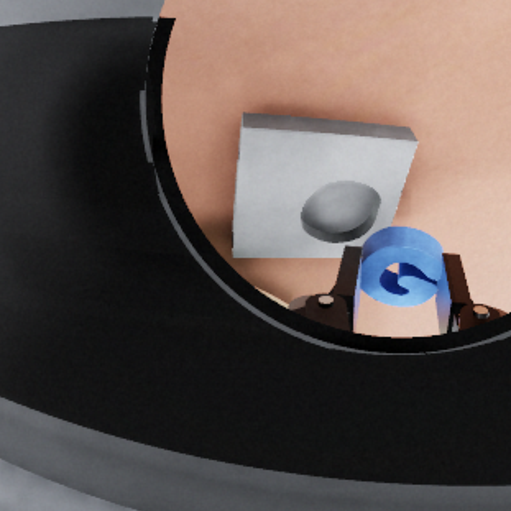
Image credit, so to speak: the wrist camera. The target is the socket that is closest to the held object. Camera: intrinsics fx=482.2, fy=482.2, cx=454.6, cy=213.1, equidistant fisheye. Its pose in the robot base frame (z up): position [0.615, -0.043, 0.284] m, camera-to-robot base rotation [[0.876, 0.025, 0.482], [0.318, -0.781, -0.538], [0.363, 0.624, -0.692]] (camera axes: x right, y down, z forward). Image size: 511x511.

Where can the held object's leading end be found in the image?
(401, 256)
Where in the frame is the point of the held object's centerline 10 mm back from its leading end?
(400, 274)
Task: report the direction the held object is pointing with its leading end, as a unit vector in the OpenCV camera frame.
[-0.07, -0.60, 0.79]
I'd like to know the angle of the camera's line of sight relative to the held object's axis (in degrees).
42°
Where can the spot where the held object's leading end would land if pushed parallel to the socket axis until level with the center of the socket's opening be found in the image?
(378, 201)
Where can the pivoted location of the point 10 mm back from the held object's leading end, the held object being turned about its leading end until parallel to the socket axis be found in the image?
(408, 274)
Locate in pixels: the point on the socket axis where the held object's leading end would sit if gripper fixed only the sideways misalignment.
(359, 269)
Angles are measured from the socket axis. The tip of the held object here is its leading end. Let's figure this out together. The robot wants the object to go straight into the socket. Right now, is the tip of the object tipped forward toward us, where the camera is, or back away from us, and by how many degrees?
Back away from us, 7 degrees.
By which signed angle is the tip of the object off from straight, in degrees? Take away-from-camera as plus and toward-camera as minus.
+7°
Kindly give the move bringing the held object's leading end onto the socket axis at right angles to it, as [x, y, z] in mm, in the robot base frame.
[-15.7, -6.6, 0.0]
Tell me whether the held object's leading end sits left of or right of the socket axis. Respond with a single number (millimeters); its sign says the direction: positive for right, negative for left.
17
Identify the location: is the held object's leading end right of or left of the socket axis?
Right
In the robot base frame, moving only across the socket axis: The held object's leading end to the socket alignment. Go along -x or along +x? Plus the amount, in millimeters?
-x, 16 mm
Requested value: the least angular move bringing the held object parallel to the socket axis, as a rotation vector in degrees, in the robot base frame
[-1, 18, 0]
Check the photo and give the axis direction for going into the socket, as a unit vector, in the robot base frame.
[0.00, 0.00, -1.00]
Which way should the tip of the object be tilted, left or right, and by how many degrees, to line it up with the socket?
Left, 17 degrees
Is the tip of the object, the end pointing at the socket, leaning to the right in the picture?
Yes
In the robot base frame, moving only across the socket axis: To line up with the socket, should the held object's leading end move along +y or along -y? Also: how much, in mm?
-y, 7 mm
